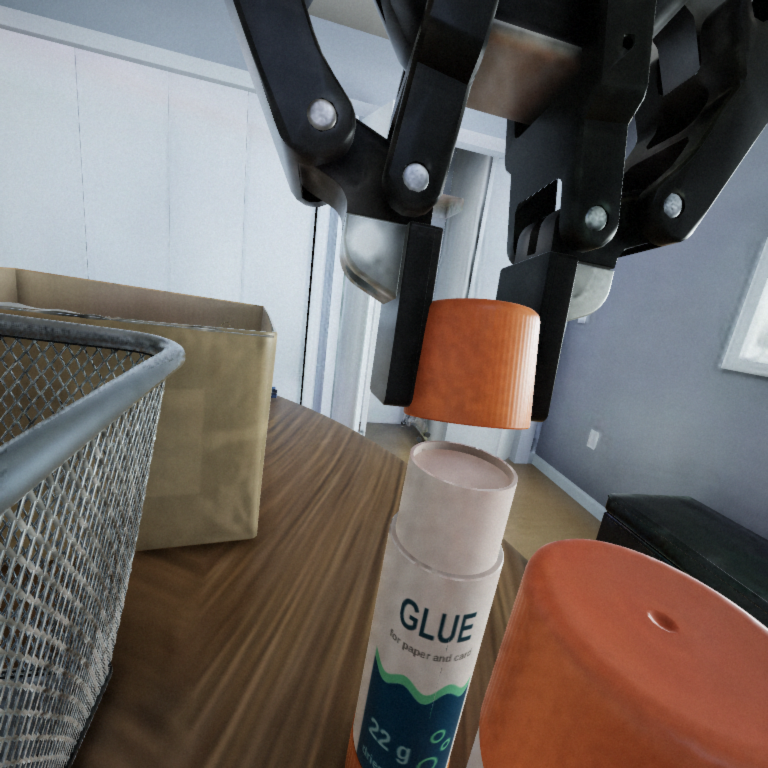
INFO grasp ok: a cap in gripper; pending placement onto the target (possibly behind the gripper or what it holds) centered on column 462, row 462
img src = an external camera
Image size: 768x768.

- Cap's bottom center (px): [464, 419]
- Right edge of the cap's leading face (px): [529, 427]
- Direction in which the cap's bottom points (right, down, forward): [-0.11, 0.99, 0.00]
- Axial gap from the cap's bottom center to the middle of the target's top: 9 mm
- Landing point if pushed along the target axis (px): [456, 455]
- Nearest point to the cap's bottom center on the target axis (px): [471, 424]
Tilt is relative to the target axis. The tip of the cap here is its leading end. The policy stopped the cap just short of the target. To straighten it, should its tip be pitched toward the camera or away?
Its tip should be pitched away from the camera.
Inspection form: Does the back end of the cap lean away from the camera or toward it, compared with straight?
The back end leans 12° away from the camera.
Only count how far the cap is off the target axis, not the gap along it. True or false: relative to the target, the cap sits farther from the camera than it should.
True
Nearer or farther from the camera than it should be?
farther
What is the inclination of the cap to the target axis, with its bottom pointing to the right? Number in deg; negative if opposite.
6
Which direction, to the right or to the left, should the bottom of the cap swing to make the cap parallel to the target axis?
Left
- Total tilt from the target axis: 14 degrees
